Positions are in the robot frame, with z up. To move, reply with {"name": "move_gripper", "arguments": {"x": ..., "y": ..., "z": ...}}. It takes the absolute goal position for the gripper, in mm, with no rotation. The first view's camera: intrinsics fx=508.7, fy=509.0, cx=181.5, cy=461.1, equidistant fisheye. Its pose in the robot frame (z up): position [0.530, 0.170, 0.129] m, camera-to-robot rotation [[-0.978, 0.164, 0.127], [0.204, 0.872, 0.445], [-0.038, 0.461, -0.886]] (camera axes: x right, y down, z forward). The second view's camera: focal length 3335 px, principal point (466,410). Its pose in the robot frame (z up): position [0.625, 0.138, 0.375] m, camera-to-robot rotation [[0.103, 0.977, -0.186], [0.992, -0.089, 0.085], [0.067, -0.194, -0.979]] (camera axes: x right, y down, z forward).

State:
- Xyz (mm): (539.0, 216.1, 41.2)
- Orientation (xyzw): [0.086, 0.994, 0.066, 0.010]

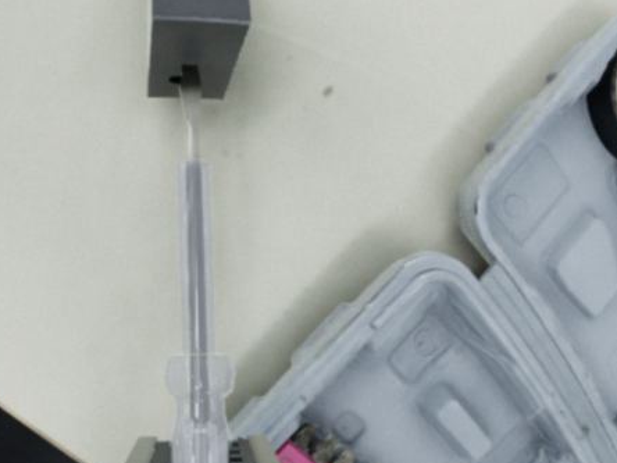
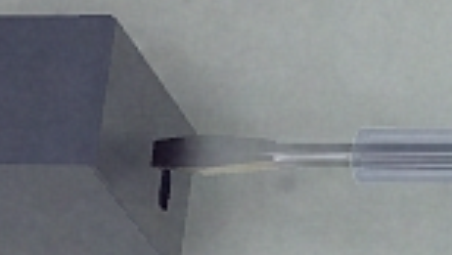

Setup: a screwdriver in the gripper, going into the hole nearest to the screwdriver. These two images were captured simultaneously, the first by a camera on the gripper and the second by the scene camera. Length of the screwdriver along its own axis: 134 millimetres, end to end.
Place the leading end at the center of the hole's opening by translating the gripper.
{"name": "move_gripper", "arguments": {"x": 541.2, "y": 217.1, "z": 34.4}}
